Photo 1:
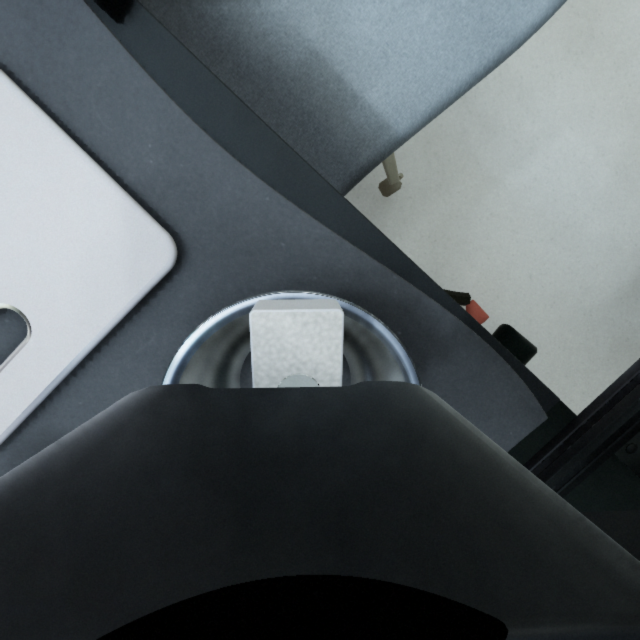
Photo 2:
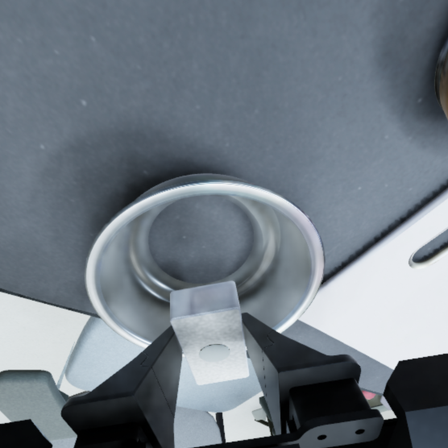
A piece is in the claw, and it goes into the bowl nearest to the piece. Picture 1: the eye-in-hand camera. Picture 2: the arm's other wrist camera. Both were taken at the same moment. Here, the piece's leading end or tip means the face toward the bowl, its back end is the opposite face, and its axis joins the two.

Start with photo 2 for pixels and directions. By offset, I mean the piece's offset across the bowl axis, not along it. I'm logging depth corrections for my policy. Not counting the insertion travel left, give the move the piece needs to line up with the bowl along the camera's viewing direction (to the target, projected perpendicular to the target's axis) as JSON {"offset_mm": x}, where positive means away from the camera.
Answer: {"offset_mm": -26.6}
